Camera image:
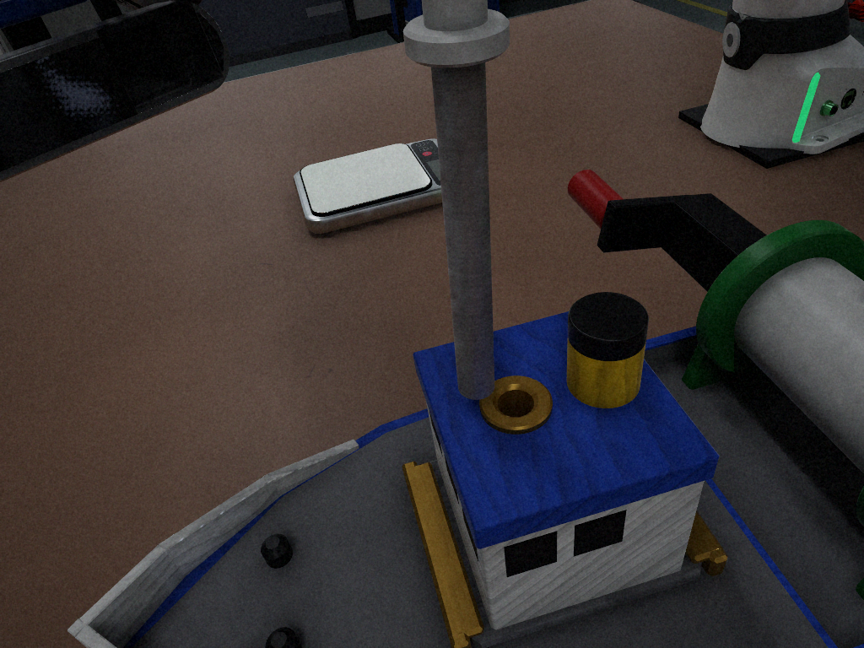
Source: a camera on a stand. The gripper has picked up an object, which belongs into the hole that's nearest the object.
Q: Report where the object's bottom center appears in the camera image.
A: (476, 391)

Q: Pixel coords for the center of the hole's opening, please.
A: (515, 400)

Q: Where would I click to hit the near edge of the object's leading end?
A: (477, 404)

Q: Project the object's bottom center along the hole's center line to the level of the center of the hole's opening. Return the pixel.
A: (479, 418)

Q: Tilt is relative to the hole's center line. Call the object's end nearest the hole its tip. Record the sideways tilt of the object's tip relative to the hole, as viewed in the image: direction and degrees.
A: Left, 2°

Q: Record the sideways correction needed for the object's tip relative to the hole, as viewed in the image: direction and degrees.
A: Right, 2°

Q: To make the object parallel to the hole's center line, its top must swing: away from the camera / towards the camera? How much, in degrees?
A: 0°

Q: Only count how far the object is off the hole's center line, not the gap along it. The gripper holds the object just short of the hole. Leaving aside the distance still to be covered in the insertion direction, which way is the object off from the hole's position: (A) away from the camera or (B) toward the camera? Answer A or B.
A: B

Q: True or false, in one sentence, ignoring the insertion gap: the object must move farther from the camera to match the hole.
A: True, it must move farther from the camera.
